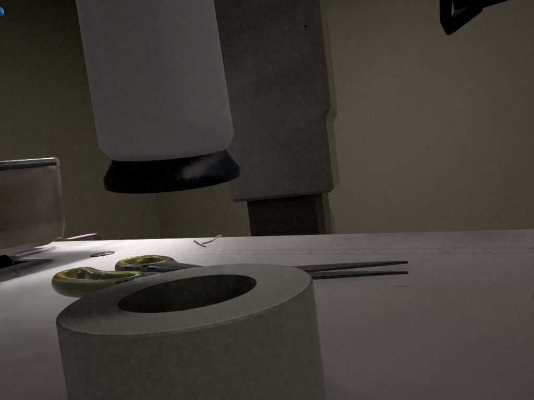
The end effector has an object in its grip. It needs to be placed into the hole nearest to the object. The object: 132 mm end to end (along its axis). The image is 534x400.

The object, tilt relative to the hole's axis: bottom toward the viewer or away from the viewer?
away
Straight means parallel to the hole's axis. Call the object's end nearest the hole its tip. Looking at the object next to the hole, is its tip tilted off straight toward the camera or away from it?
Its tip is tilted off away from the camera.
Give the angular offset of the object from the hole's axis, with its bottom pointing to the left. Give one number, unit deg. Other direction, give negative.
1
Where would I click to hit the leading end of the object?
(174, 179)
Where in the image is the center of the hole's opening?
(188, 291)
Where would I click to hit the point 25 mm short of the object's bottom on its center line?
(165, 101)
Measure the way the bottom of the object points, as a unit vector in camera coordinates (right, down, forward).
[0.07, 0.98, 0.21]
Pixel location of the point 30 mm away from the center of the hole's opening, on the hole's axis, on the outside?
(176, 201)
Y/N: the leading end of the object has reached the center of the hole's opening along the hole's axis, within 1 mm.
no
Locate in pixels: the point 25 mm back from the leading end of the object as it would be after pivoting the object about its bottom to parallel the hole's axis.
(163, 102)
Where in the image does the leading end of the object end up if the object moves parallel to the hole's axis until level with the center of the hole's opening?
(189, 291)
